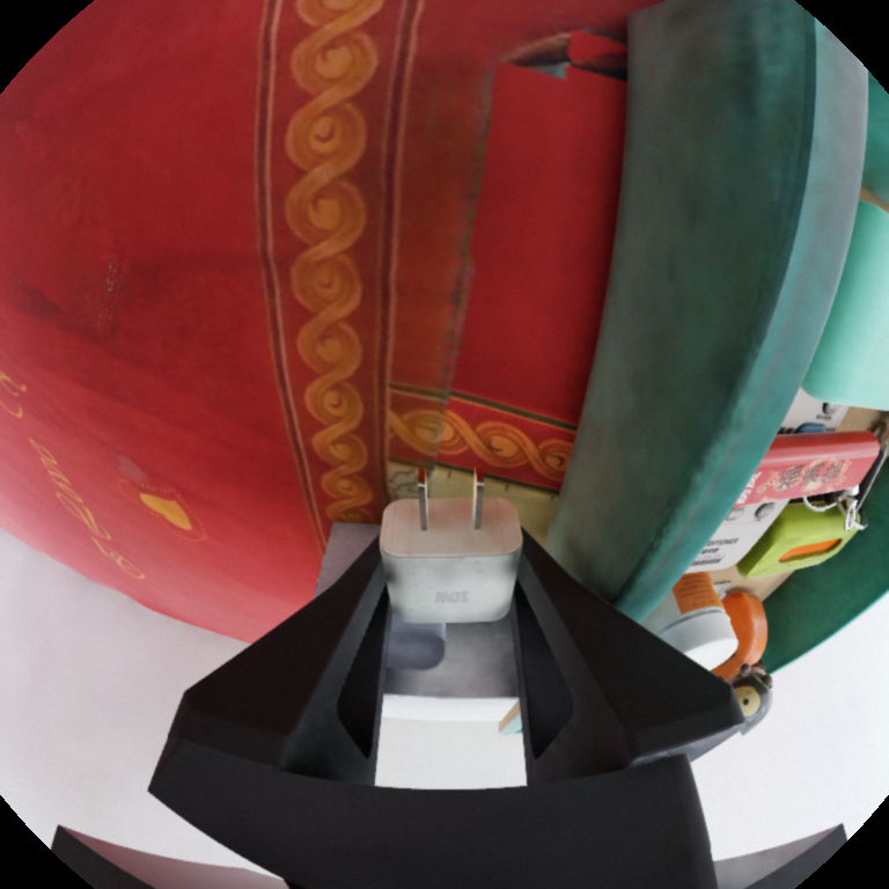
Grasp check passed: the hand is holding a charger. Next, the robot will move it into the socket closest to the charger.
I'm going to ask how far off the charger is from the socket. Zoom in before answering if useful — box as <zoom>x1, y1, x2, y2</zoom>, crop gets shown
<zoom>270, 460, 670, 860</zoom>
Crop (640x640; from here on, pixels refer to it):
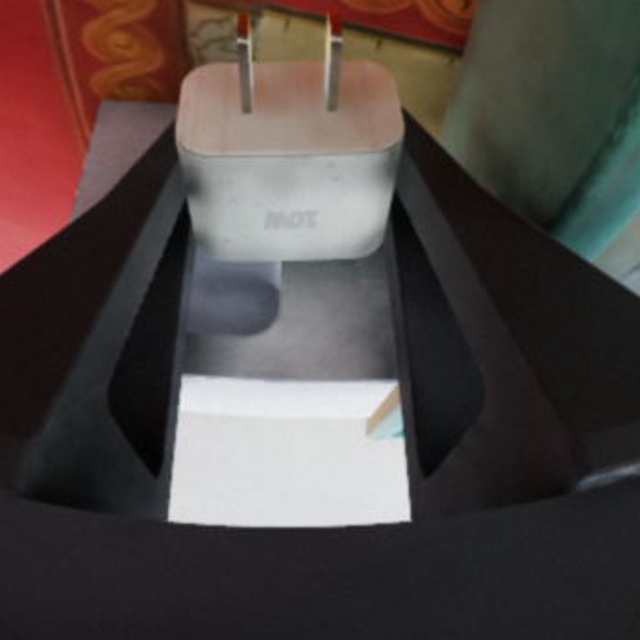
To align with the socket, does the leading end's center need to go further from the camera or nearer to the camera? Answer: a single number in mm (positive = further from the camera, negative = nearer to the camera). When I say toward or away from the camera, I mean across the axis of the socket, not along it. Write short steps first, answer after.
Leading end at (289, 217), socket at (186, 278)
Gap along the axis ≈ 5.4 mm
Pushed straight in, it lands at (289, 229)
Its miss has a component of 30.7 px further from the camera
Scale that way ≈ 4.68 px/mm
Offset = 30.7 / 4.68 = 6.6 mm
Final answer: -6.6
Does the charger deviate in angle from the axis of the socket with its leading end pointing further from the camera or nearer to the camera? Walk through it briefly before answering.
Leading end at (289, 217)
30 mm back along its center line: (289, 105)
If it were straight, that would be at (287, 128)
The difference has a component of 24.1 px further from the camera
At about 5.38 px/mm, that's 24.1 / 5.38 = 4.5 mm
Its rear end leans asin(4.5 / 30) = 9° that way, so its leading end points nearer to the camera
Final answer: nearer
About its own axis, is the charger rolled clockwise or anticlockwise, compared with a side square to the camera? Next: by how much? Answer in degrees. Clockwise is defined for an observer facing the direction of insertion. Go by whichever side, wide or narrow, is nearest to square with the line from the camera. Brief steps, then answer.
Across its leading end, its midline runs from (197, 217) to (380, 213)
Square to the camera, that would run from (197, 215) to (380, 215)
So it's rolled about 2° anticlockwise
Final answer: 2 degrees anticlockwise
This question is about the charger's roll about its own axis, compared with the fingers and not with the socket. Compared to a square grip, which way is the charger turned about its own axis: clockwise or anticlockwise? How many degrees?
1 degree anticlockwise
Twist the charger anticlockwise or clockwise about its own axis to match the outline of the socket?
clockwise
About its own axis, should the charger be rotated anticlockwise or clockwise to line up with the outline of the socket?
clockwise
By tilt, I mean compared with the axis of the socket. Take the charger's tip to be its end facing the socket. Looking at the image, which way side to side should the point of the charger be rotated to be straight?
Right
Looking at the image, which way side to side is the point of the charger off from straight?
Left
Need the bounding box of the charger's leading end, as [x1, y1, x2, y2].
[195, 173, 382, 264]
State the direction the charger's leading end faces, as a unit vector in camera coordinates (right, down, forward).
[0.01, 0.84, 0.54]
